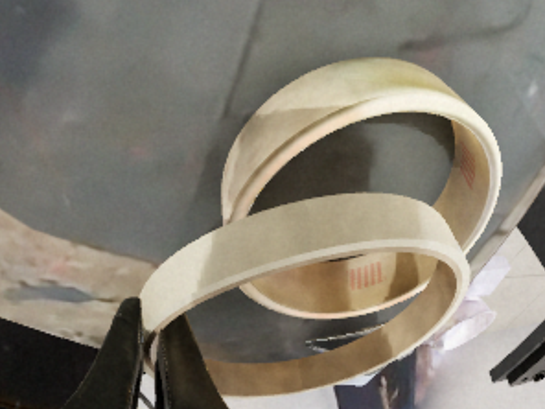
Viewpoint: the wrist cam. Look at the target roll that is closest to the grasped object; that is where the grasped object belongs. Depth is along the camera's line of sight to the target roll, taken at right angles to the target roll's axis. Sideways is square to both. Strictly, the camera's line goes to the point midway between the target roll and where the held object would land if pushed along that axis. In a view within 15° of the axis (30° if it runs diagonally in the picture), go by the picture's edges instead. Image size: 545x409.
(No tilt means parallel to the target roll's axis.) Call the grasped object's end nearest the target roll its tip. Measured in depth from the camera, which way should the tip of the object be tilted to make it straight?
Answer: Away from the camera

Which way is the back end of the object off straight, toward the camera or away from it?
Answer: Away from the camera, by 6°.

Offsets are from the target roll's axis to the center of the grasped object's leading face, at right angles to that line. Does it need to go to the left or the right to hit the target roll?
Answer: right

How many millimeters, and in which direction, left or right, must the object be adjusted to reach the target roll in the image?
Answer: 25.5 mm, right
